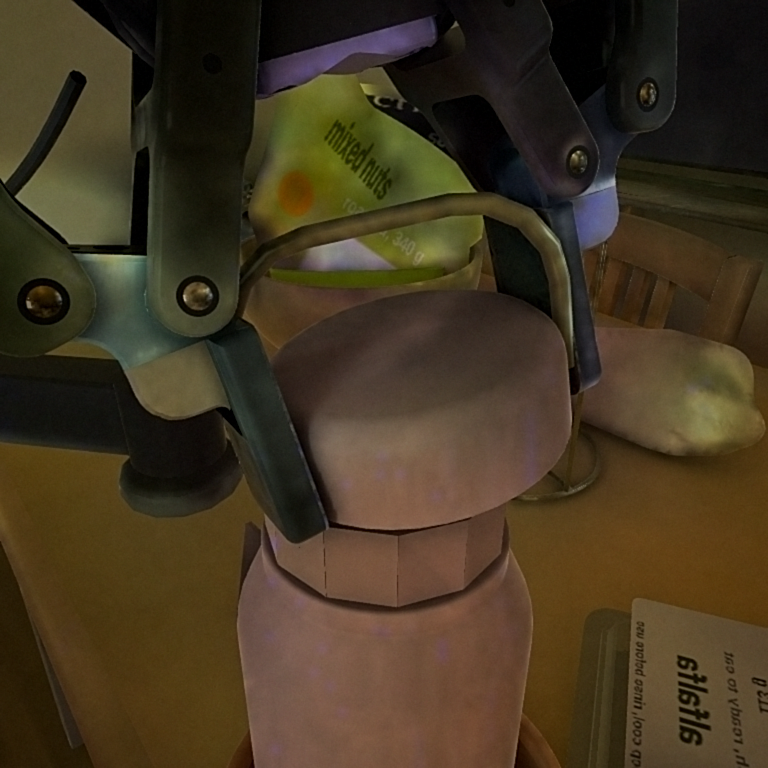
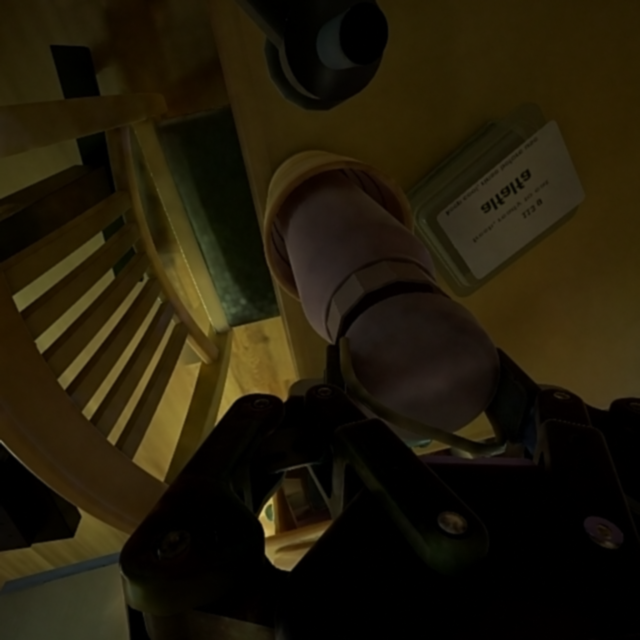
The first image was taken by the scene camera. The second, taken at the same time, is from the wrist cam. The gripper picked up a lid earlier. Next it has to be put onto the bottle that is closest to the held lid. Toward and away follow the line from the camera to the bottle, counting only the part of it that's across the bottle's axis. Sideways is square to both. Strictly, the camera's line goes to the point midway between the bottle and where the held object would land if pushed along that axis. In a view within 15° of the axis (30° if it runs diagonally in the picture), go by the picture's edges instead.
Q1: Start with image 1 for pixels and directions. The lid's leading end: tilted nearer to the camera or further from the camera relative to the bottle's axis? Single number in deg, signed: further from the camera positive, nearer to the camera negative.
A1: 3
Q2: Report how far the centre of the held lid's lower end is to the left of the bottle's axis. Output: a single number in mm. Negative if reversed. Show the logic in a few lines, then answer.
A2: Leading end at (420, 430), bottle at (385, 454)
Gap along the axis ≈ 8.1 mm
Pushed straight on, it lands at (419, 464)
Its miss has a component of 33.7 px to the right
Scale that way ≈ 4.74 px/mm
Offset = 33.7 / 4.74 = 7.1 mm
Answer: -7.1
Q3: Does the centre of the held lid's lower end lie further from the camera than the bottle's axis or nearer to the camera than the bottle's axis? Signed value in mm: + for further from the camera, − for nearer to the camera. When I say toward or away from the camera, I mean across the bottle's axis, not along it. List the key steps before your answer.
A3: Image 1: leading end at (420, 430), bottle at (385, 454)
Image 2: leading end at (411, 357), bottle at (396, 334)
Let g be the gap along the axis, d the offset away from image 1's camera, and s the offset to the right in image 1
s ≈ 7.1 mm
In image 1 it looks 4.9 mm out along the axis: 0.84 g + 0.54 d - 0.02 s = 4.9
In image 2 it looks 0.2 mm across the axis (right is positive): 0.89 d + 0.45 s = 0.2
Solving: g = 8.2 mm, d = -3.4 mm
Answer: -3.4
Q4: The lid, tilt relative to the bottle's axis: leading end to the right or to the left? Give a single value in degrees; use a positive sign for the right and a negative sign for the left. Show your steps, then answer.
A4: Leading end at (420, 430)
30 mm back along its center line: (392, 294)
If it were straight, that would be at (425, 289)
The difference has a component of 32.6 px to the left
At about 5.48 px/mm, that's 32.6 / 5.48 = 5.9 mm
Its tail end leans asin(5.9 / 30) = 11° that way, so its leading end points to the right
Answer: 11
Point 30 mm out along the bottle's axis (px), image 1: (386, 323)
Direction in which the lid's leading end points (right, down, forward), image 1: [0.19, 0.86, 0.48]
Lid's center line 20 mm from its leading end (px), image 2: (421, 387)
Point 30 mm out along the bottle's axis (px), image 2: (424, 380)
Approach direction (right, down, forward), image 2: [-0.17, -0.51, 0.84]
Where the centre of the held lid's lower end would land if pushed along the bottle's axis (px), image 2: (404, 346)
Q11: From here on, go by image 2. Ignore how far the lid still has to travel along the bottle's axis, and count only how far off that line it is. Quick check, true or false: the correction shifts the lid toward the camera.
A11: True
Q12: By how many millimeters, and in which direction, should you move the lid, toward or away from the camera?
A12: 7.9 mm toward the camera
